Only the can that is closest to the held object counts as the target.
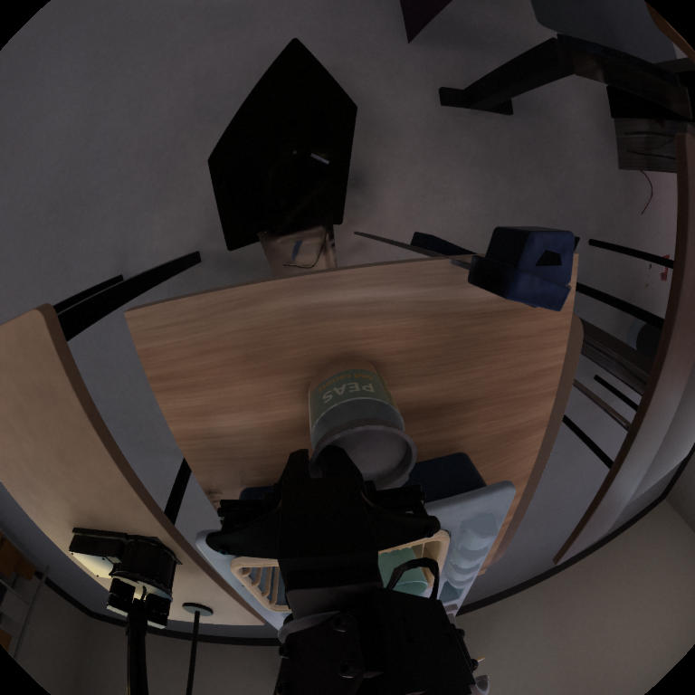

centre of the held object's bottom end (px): (361, 453)
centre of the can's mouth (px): (358, 437)
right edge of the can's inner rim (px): (403, 425)
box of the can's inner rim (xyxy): [312, 399, 403, 469]
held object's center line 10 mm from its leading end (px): (364, 465)
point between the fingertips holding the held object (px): (315, 465)
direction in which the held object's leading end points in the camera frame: [-0.14, -0.47, 0.87]
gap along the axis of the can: 13.9 mm
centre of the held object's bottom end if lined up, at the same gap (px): (362, 451)
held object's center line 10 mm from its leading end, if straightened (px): (364, 464)
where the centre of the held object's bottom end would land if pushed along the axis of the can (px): (357, 439)
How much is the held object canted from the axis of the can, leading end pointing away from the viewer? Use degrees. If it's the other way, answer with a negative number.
-4
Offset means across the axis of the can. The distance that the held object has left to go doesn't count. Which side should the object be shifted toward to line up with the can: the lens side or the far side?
the lens side
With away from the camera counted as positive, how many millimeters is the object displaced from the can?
1.7 mm
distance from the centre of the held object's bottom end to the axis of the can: 1.9 mm
